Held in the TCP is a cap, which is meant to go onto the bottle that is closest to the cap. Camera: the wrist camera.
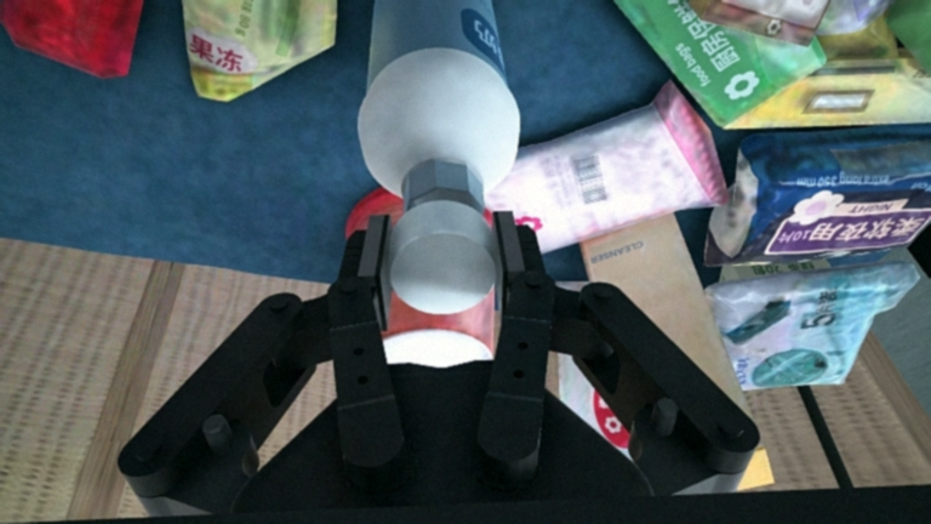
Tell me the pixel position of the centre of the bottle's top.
(444, 216)

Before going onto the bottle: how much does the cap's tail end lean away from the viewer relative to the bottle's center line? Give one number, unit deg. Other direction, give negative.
-12

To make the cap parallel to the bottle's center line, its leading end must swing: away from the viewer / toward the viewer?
Toward

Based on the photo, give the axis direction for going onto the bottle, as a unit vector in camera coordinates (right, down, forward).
[-0.06, -0.77, 0.63]

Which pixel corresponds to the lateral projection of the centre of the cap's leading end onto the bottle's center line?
(446, 249)

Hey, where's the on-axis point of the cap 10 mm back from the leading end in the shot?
(442, 262)

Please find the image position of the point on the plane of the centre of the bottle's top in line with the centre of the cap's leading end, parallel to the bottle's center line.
(440, 211)

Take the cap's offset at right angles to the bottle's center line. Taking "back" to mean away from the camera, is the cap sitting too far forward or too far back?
too far forward

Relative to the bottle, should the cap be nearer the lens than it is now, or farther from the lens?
Farther

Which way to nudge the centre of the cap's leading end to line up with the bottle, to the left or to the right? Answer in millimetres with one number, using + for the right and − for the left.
1.2

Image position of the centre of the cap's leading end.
(442, 244)
